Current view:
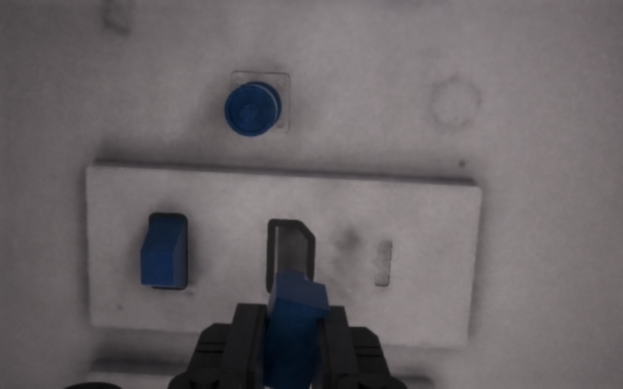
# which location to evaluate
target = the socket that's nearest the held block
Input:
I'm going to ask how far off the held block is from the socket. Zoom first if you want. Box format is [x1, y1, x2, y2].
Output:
[220, 180, 420, 380]
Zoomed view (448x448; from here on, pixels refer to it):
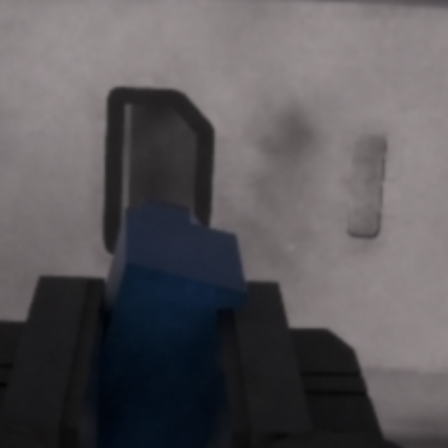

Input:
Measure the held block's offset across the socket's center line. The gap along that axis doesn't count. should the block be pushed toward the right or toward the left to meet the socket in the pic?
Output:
toward the left

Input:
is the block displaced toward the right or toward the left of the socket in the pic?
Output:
toward the right

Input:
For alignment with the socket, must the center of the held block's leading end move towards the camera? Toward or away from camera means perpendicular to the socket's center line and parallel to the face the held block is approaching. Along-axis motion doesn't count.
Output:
Yes

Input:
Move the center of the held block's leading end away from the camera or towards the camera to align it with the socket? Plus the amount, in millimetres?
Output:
Towards, 3.1 mm

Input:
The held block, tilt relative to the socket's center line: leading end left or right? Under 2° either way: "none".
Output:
Left
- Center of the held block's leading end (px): (159, 274)
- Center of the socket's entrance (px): (158, 174)
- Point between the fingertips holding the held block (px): (155, 394)
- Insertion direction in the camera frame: [0.04, -0.20, 0.98]
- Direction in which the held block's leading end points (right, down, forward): [-0.02, -0.20, 0.98]

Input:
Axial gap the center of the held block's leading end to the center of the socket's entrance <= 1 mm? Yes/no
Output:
No
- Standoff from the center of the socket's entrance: 27.5 mm
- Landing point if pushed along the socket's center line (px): (174, 200)
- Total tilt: 4°
